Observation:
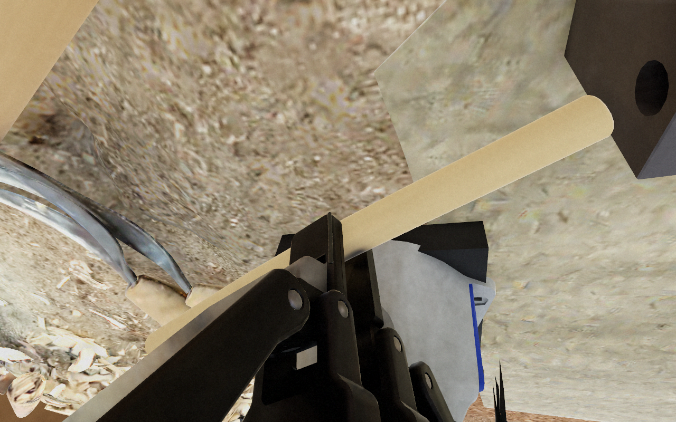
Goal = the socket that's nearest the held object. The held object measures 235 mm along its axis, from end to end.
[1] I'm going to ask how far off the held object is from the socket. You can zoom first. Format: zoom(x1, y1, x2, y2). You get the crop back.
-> zoom(376, 0, 676, 300)
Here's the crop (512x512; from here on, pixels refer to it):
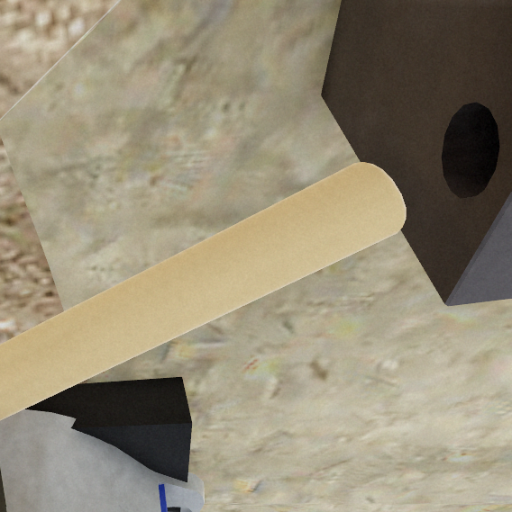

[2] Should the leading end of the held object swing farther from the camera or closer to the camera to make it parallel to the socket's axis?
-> farther

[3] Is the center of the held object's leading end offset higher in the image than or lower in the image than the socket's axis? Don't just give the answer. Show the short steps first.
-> Leading end at (384, 193), socket at (468, 152)
Gap along the axis ≈ 13.5 mm
Pushed straight in, it lands at (486, 174)
Its miss has a component of 25.5 px down in the image
Scale that way ≈ 6.23 px/mm
Offset = 25.5 / 6.23 = 4.1 mm
So: lower

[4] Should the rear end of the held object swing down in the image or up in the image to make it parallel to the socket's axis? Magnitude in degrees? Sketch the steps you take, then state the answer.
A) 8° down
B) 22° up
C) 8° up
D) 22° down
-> Leading end at (384, 193)
50 mm back along its center line: (113, 334)
If it were straight, that would be at (82, 249)
The difference has a component of 89.7 px down in the image
At about 4.84 px/mm, that's 89.7 / 4.84 = 18.5 mm
Its rear end leans asin(18.5 / 50) = 22° that way, so its leading end points up in the image
So: B

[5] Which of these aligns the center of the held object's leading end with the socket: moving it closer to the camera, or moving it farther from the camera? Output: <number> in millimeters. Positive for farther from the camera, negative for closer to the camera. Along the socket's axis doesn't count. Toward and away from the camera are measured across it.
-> 4.6

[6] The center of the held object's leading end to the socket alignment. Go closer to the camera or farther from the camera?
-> farther
